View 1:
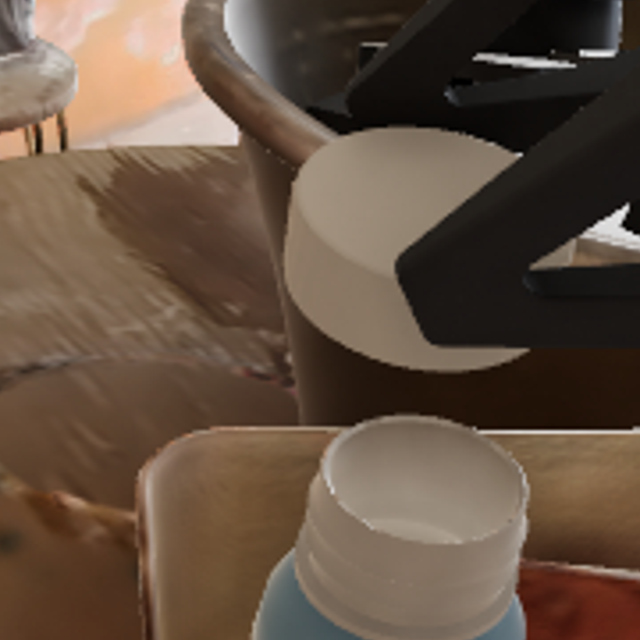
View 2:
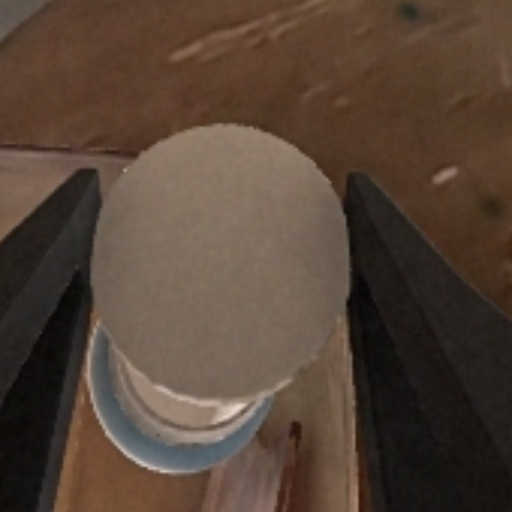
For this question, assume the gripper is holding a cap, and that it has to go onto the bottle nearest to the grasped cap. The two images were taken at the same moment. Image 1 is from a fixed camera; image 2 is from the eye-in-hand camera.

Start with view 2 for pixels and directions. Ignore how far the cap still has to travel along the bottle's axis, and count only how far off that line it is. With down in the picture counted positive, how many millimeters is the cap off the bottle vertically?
-6.6 mm

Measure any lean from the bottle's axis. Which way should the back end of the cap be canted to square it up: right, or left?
It should be canted right.
